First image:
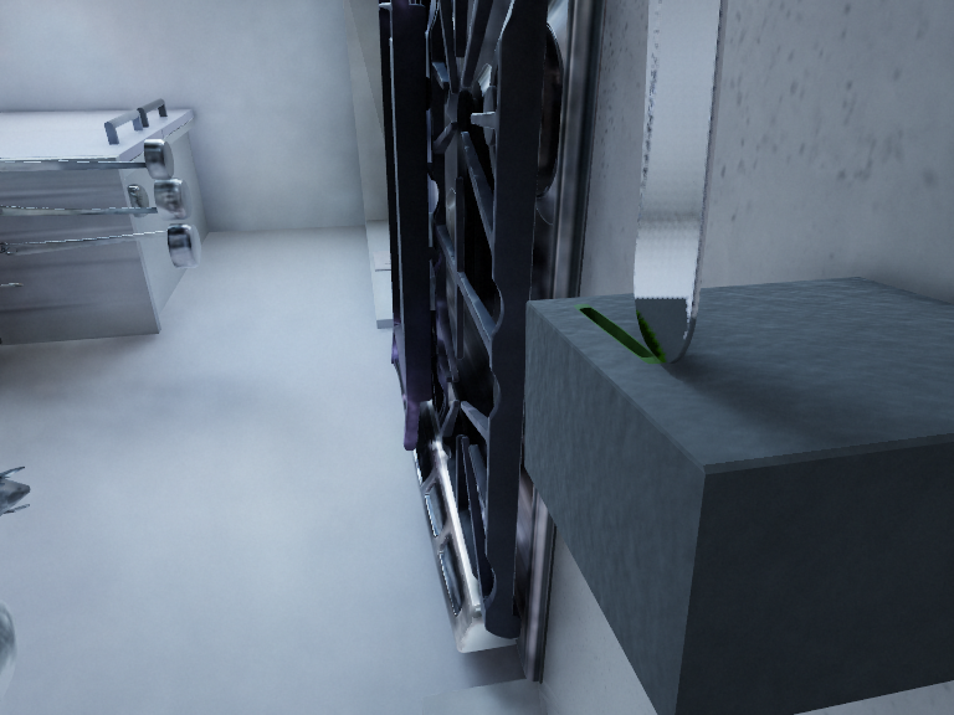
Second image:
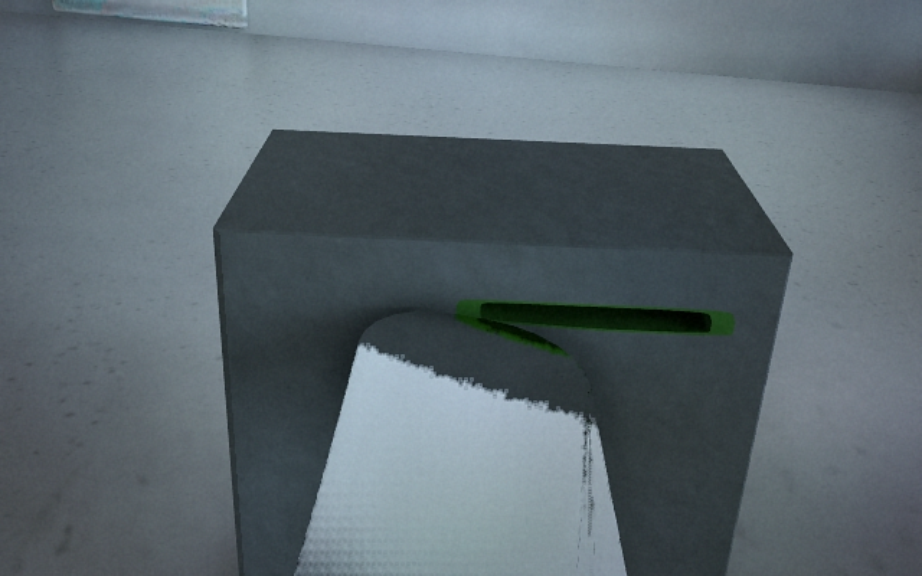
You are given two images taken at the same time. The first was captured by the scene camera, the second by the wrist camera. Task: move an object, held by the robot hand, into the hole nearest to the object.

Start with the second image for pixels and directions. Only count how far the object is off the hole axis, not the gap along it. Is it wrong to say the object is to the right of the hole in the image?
Yes
